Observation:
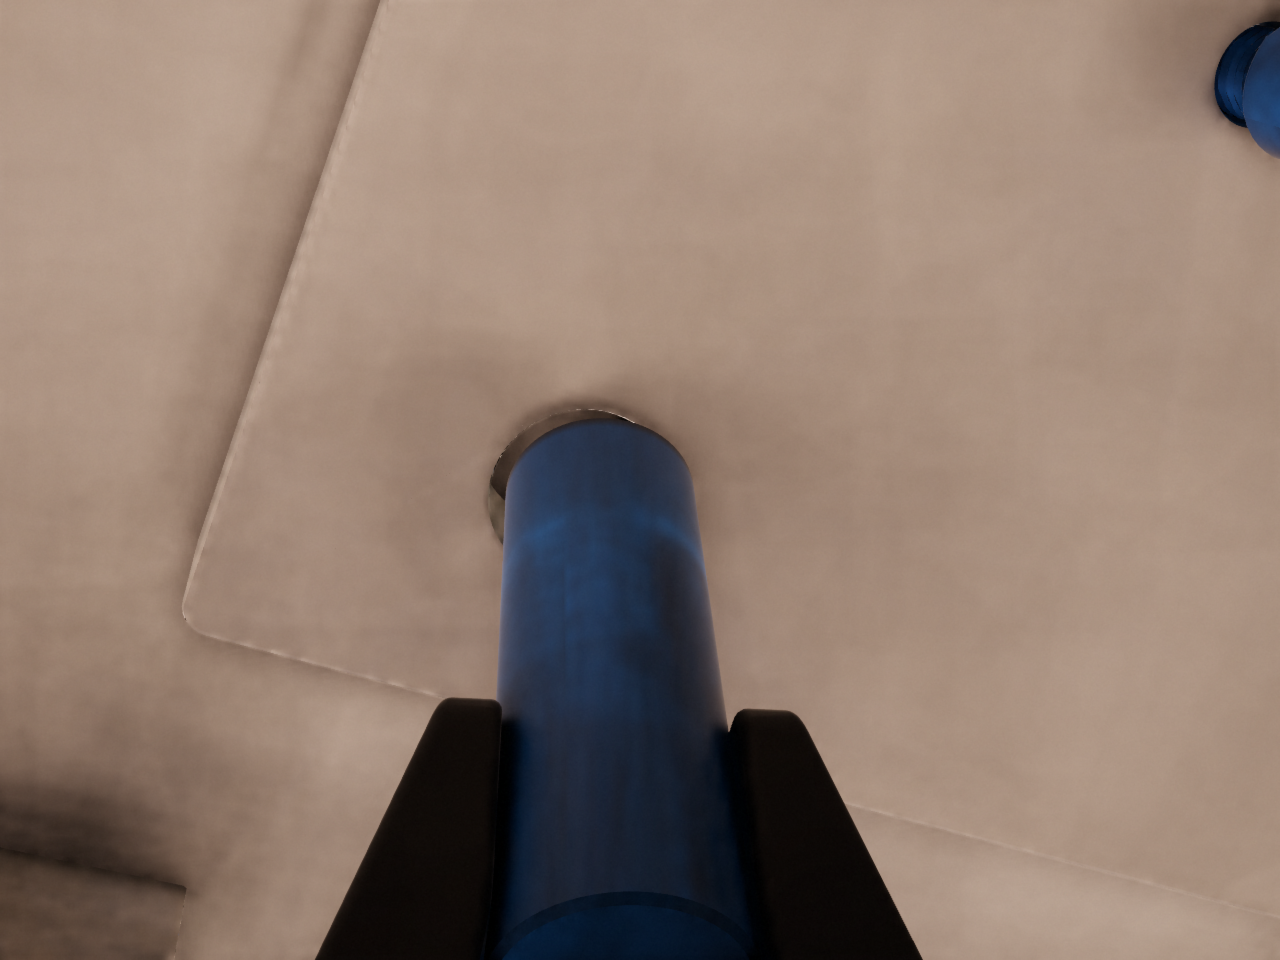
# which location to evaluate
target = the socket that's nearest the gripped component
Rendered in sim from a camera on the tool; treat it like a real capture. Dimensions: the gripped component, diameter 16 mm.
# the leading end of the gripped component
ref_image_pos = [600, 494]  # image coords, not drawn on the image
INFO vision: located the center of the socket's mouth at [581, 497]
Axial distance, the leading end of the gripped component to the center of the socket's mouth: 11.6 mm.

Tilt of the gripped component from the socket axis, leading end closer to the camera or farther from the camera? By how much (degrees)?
closer, 9 deg
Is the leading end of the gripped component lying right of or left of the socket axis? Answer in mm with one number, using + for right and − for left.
2
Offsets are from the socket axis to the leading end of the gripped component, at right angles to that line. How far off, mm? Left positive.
-2 mm
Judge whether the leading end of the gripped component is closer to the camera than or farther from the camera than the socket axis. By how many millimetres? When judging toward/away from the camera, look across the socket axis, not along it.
closer, 5 mm
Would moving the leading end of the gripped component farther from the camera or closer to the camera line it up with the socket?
farther
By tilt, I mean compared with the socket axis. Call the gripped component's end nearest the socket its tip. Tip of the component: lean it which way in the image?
Left
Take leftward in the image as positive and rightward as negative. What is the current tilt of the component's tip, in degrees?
-10°
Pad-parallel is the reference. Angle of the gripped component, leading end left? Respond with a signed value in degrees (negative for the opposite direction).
0
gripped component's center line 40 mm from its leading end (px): [617, 866]
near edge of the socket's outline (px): [552, 416]
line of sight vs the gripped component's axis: 35 deg
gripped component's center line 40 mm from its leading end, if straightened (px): [697, 763]
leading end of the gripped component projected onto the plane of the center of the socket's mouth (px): [581, 444]
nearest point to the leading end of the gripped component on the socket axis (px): [599, 551]
